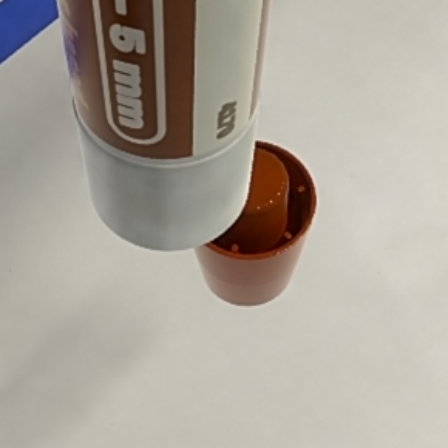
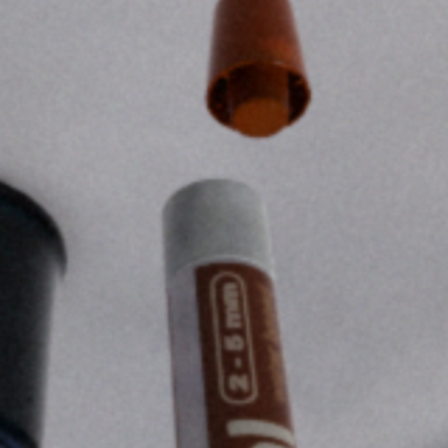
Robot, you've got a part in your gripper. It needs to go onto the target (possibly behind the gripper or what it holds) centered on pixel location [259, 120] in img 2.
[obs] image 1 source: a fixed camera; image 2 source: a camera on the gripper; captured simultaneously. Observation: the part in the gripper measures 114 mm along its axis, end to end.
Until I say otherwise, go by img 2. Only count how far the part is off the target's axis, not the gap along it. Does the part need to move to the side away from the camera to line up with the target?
No
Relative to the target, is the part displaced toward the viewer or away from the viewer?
Away from the viewer
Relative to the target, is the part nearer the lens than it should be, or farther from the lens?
Farther
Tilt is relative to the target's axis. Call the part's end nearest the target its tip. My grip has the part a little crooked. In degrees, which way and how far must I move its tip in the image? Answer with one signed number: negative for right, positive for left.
-3.3°
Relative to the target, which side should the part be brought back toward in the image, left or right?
Right
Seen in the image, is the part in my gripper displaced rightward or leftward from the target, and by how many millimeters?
Leftward, 8.3 mm
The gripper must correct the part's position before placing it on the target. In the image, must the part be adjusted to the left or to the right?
To the right
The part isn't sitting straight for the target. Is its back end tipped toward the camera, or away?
Toward
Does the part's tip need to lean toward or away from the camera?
It needs to lean toward the camera.
